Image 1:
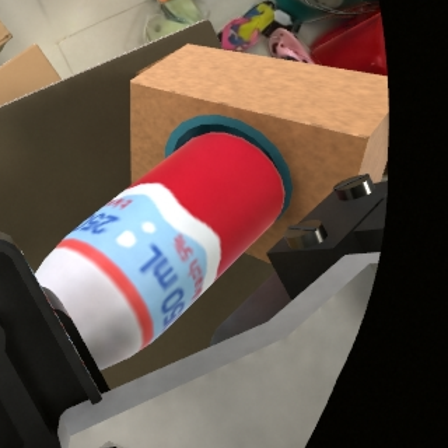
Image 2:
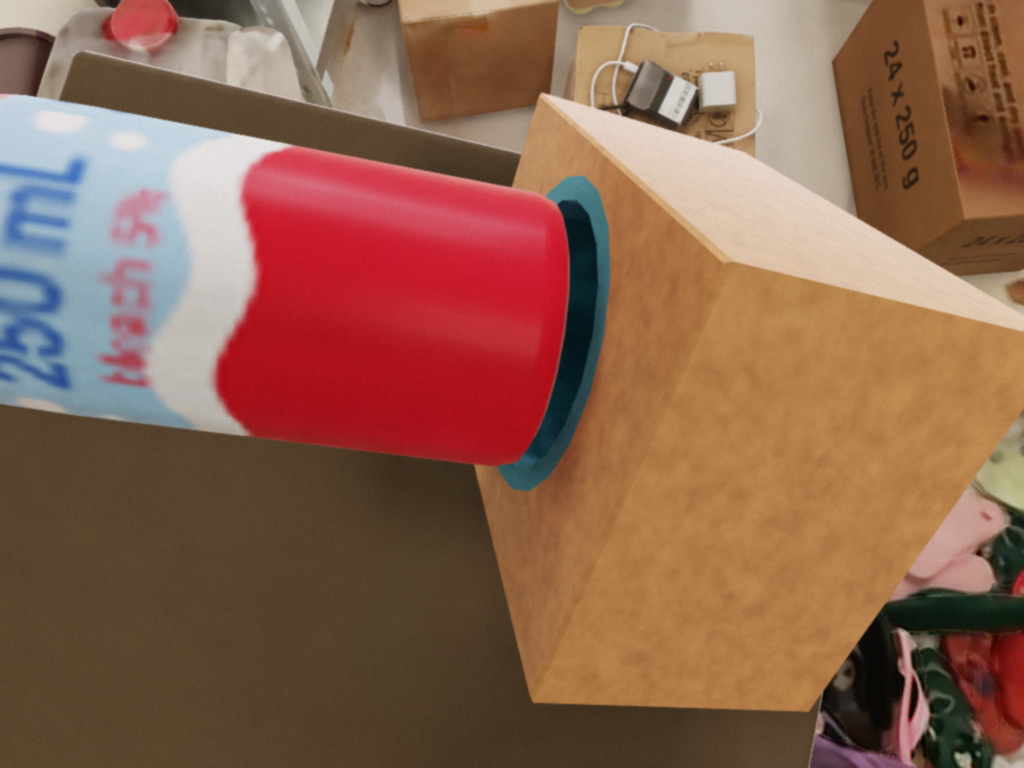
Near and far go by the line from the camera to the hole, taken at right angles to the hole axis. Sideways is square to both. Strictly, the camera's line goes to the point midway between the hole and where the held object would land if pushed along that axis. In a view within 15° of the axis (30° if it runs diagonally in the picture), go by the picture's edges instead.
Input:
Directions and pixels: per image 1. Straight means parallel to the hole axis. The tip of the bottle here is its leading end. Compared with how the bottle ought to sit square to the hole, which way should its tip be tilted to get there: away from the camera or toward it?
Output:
Away from the camera

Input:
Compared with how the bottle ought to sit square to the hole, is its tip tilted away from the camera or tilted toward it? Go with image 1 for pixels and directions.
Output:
Toward it

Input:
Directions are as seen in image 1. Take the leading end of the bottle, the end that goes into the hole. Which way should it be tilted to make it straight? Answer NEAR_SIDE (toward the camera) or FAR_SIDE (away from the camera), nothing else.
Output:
FAR_SIDE

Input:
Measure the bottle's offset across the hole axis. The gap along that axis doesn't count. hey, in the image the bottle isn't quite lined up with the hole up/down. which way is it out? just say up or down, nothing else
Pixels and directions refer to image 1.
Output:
down

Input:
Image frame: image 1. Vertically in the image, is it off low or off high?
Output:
Low

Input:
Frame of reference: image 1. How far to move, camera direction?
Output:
5 mm away from the camera.

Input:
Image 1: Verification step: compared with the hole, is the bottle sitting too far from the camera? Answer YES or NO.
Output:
NO
